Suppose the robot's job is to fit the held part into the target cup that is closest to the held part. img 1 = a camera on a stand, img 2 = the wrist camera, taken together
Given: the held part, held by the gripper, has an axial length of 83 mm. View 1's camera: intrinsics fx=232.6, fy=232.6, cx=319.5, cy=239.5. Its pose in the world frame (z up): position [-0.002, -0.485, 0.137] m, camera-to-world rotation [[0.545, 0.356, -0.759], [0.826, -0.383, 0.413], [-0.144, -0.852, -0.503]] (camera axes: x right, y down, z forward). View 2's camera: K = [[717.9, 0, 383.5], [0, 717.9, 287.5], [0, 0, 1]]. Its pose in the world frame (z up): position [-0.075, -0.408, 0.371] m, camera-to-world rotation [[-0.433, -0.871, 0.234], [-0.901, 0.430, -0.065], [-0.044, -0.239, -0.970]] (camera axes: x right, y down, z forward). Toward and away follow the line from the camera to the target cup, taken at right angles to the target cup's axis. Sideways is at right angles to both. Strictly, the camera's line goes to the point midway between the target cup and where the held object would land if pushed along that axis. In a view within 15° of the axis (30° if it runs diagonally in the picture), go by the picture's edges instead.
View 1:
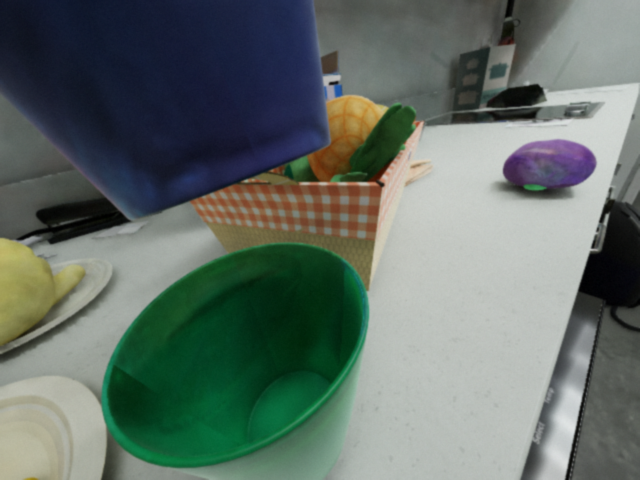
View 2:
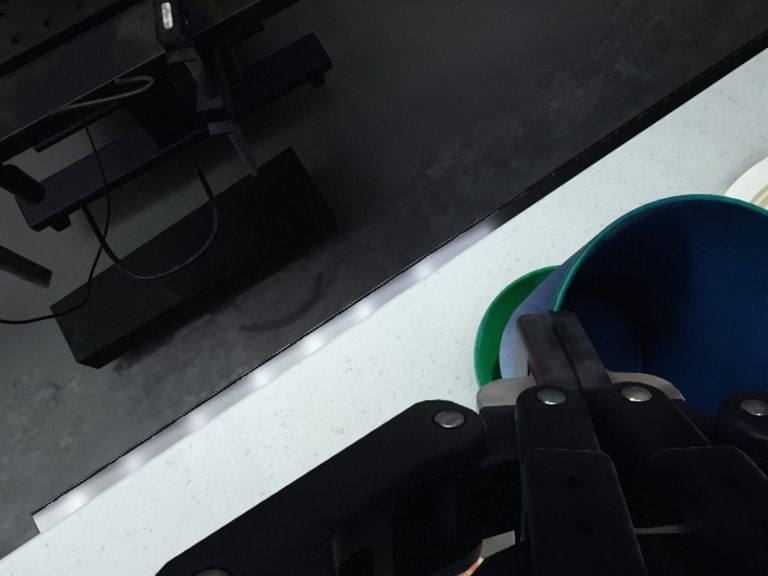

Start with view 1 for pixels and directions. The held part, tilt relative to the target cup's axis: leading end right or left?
Right
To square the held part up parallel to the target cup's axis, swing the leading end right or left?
Left
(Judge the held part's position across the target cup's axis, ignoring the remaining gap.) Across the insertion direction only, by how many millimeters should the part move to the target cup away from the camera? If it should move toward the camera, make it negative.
-2 mm
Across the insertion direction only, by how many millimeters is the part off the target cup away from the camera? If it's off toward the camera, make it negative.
+2 mm
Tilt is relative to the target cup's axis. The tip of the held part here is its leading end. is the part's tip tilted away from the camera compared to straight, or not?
no
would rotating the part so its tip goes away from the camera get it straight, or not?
yes
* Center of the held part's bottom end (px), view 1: x=239, y=179
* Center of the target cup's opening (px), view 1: x=246, y=305
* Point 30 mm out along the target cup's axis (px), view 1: x=212, y=224
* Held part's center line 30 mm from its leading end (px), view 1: x=176, y=45
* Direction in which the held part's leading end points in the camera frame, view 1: [0.33, 0.87, 0.36]
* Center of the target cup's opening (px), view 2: x=573, y=359
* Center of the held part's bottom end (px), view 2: x=571, y=357
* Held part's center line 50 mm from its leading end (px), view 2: x=641, y=360
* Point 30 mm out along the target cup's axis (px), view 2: x=591, y=347
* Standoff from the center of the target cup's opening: 39 mm
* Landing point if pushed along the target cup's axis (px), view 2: x=550, y=372
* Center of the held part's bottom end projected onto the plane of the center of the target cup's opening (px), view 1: x=275, y=289
